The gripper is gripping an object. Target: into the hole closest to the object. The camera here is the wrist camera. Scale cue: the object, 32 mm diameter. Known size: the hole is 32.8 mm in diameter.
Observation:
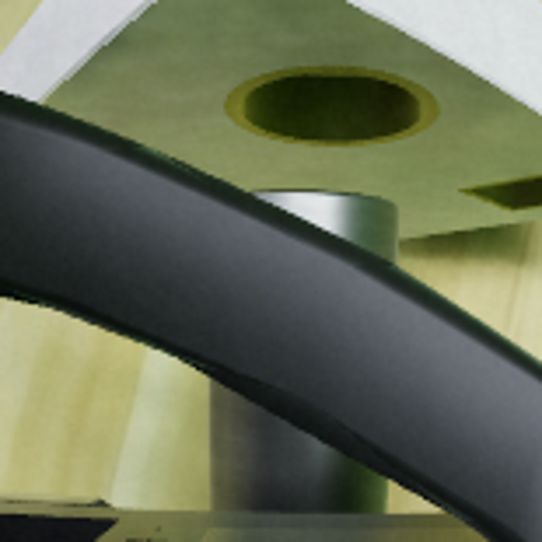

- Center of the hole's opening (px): (331, 111)
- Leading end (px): (305, 202)
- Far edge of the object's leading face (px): (306, 212)
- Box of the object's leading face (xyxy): [212, 188, 399, 212]
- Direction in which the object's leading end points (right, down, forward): [0.03, -0.99, -0.15]
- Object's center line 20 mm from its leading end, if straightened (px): (302, 318)
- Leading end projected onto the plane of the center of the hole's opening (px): (308, 104)

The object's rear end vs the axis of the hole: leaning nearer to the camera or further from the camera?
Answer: Further

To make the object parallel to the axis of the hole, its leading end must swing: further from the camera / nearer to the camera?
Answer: Further

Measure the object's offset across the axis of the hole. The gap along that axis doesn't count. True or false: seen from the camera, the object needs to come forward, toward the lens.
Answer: False
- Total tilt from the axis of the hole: 8°
